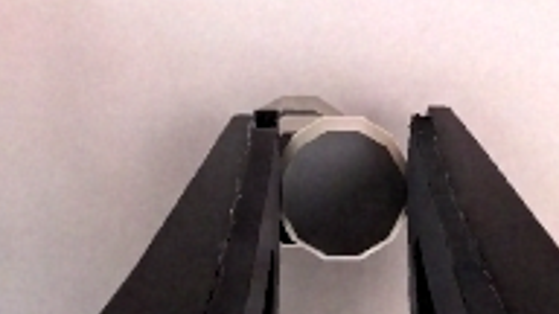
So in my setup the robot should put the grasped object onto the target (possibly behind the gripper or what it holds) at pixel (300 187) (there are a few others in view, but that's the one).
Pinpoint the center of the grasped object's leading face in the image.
(342, 181)
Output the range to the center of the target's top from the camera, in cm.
10.9 cm
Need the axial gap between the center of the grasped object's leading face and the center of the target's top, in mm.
2.9
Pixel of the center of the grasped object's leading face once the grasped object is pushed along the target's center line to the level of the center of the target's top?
(341, 172)
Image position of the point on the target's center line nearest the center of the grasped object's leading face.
(300, 197)
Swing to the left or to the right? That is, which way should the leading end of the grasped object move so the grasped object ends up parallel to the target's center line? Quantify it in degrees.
0°
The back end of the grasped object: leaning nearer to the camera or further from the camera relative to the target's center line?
Nearer
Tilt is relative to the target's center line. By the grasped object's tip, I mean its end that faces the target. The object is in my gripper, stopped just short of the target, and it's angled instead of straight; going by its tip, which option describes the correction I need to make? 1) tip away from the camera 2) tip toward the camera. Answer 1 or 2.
2
